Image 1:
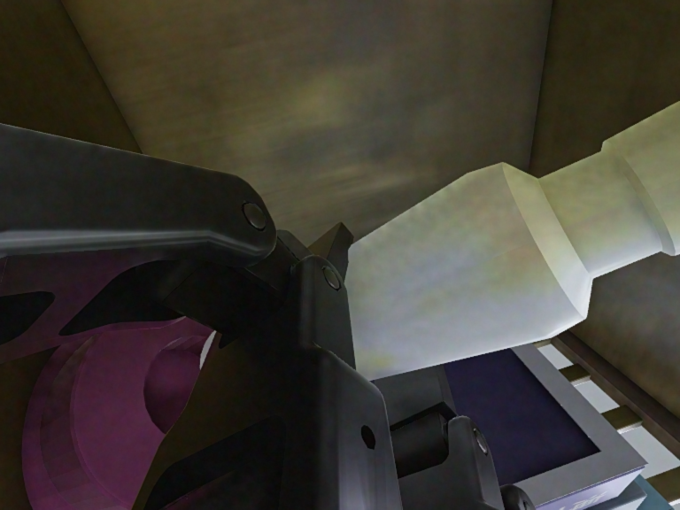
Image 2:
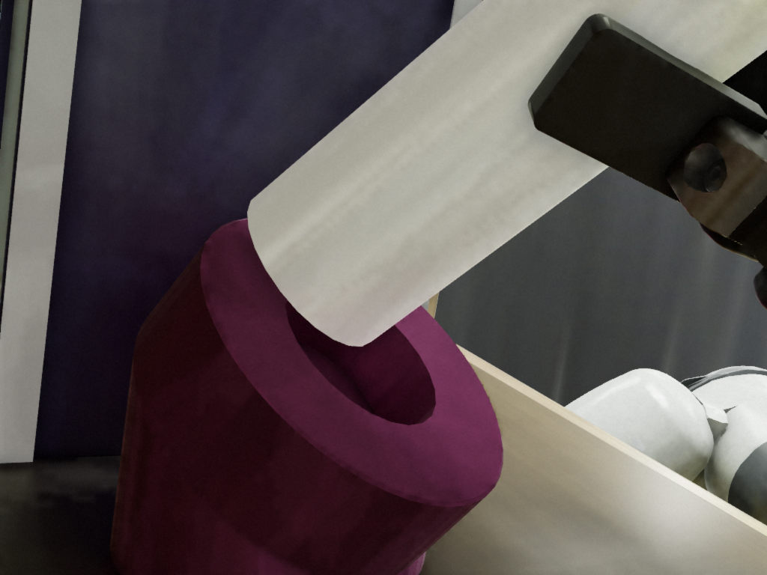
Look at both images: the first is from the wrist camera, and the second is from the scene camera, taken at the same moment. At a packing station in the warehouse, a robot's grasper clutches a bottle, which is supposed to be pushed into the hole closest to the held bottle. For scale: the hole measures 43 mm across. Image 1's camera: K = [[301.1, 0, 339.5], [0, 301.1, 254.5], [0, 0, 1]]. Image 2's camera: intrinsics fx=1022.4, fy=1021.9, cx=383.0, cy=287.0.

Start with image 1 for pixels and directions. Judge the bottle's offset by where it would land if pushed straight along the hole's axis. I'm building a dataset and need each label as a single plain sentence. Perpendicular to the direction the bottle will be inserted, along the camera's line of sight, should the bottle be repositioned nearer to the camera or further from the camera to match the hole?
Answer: It should be repositioned nearer to the camera.
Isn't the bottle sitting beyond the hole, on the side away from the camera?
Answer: Yes
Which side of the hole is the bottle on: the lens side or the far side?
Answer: the far side
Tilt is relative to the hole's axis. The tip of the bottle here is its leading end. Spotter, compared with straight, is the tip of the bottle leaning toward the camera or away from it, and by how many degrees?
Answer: Away from the camera, 10°
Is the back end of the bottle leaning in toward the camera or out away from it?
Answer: toward
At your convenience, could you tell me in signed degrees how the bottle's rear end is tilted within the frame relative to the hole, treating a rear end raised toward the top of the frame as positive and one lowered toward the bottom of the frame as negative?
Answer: -2°
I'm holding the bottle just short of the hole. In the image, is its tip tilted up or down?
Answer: Up
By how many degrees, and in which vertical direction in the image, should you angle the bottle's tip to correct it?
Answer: 2° down
